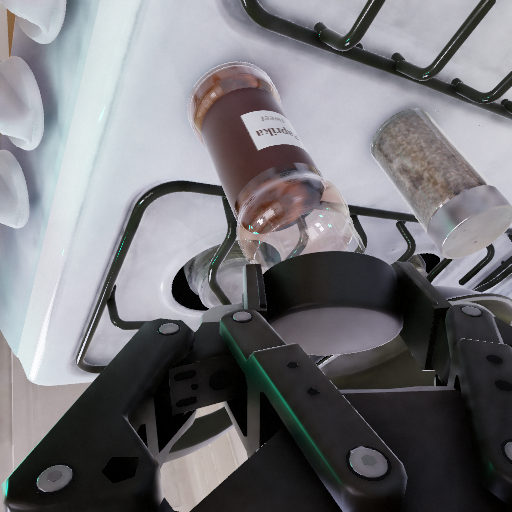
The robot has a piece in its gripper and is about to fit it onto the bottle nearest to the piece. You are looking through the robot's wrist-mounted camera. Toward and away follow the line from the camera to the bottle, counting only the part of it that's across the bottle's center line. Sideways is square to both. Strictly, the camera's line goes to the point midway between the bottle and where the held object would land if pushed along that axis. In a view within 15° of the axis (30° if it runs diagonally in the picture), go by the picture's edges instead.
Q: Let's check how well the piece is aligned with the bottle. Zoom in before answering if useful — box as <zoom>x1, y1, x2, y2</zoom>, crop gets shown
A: <zoom>170, 150, 440, 420</zoom>
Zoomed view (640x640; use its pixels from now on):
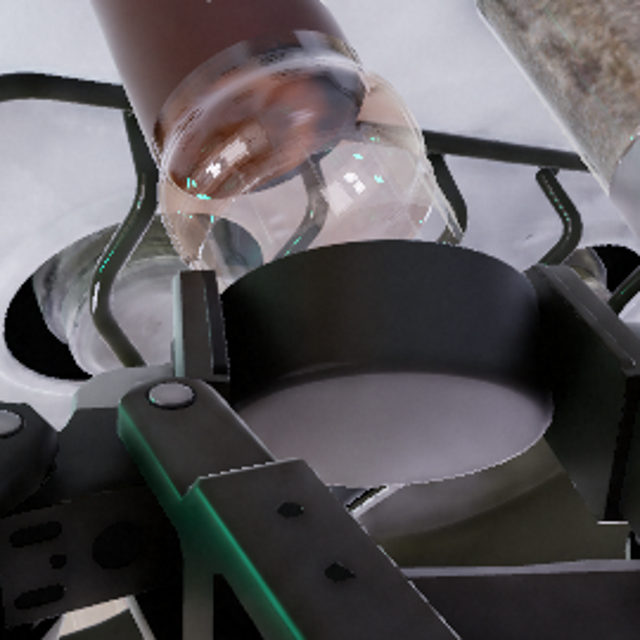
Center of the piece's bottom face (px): (370, 319)
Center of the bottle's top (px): (343, 283)
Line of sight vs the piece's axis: 63.9°
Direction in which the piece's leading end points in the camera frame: [0.00, -0.87, 0.50]
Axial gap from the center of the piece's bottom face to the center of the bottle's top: 13.2 mm
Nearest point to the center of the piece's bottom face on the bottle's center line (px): (375, 347)
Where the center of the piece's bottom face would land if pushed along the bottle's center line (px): (337, 255)
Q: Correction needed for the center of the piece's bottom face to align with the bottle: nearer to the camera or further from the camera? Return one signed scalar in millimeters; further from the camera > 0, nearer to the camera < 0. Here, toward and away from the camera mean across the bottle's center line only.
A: 9.2
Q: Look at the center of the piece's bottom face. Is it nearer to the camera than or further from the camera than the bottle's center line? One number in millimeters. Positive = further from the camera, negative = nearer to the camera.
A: -9.2
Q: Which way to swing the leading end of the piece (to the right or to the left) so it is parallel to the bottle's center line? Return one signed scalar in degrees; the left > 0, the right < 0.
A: 20.1
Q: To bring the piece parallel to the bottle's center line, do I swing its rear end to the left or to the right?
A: Right
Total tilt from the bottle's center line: 20.1°
